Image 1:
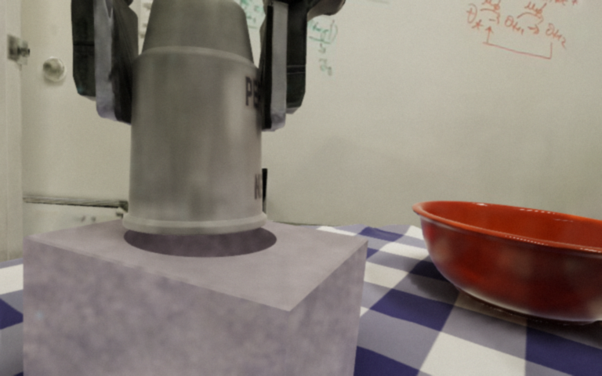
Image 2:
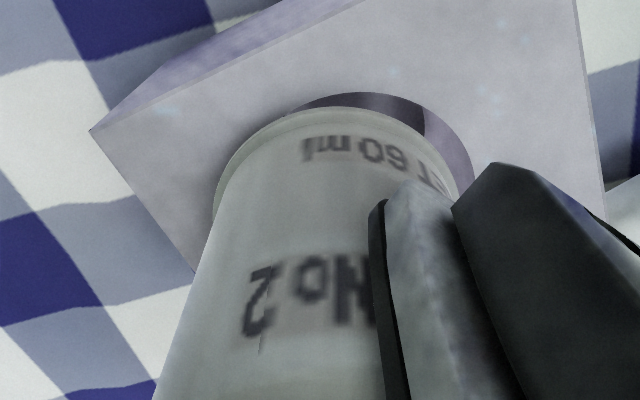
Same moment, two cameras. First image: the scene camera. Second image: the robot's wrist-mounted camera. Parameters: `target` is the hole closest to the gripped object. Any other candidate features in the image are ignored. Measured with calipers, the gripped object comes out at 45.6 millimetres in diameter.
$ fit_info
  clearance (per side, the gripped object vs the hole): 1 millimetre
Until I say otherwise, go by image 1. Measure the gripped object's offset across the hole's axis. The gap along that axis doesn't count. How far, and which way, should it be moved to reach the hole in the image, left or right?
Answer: 2 mm right
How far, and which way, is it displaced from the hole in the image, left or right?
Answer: 2 mm left
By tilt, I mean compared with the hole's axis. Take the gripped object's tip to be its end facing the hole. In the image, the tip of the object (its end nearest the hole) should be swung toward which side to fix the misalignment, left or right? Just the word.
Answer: left
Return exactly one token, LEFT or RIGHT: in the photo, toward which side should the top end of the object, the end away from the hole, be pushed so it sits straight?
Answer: RIGHT
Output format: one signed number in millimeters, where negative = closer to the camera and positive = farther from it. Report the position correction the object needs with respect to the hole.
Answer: -3
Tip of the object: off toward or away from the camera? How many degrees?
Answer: Toward, 3°
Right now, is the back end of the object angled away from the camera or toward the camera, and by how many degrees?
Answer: Away from the camera, 3 degrees
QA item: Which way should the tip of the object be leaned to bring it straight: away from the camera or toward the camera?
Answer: The tip should be leaned 3° away from the camera.
